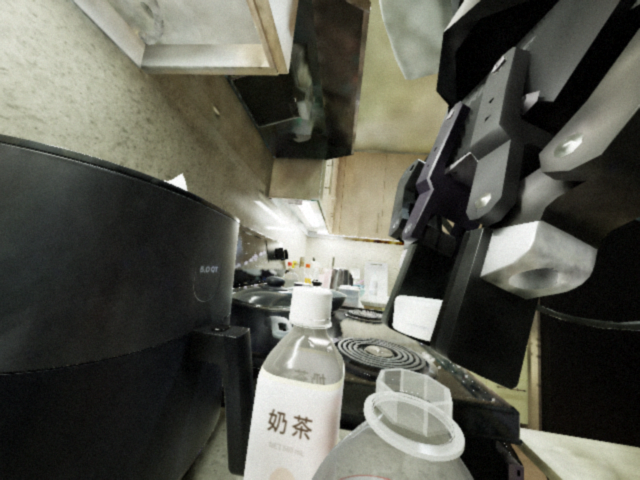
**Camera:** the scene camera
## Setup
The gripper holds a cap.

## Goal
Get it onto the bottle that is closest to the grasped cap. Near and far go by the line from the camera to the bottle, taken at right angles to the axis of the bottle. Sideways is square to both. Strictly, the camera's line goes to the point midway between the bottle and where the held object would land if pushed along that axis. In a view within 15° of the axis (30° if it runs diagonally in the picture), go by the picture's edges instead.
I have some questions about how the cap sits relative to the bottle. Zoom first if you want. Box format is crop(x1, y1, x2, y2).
crop(330, 200, 560, 430)
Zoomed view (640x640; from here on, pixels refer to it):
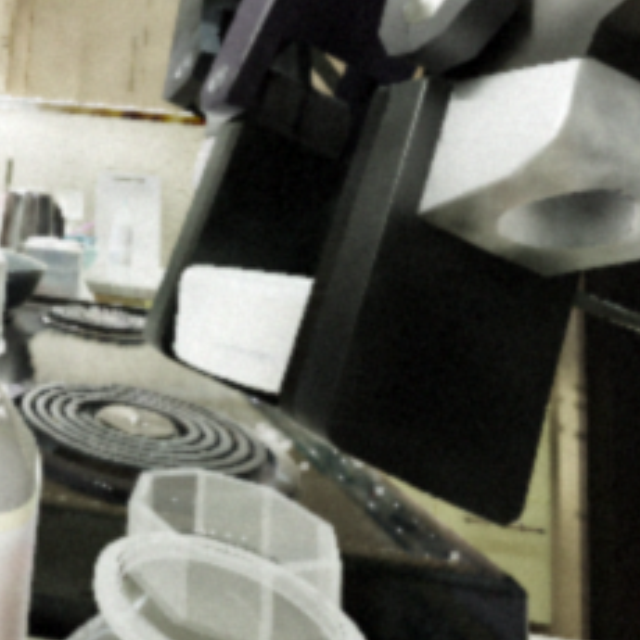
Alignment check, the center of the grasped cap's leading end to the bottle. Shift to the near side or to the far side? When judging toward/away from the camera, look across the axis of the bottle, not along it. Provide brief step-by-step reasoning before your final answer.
Bottom at (294, 376), bottle at (230, 512)
Gap along the axis ≈ 15.3 mm
Pushed straight on, it lands at (288, 508)
Its miss has a component of 21.6 px to the far side
Scale that way ≈ 3.53 px/mm
Offset = 21.6 / 3.53 = 6.1 mm
Final answer: near side
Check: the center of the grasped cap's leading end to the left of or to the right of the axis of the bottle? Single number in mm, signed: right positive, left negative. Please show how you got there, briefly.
Bottom at (294, 376), bottle at (230, 512)
Gap along the axis ≈ 15.3 mm
Pushed straight on, it lands at (288, 508)
Its miss has a component of 60.2 px right
Scale that way ≈ 9.69 px/mm
Offset = 60.2 / 9.69 = 6.2 mm
Final answer: 6.2
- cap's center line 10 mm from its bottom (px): (296, 293)
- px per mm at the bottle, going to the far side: 3.7
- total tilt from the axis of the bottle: 1°
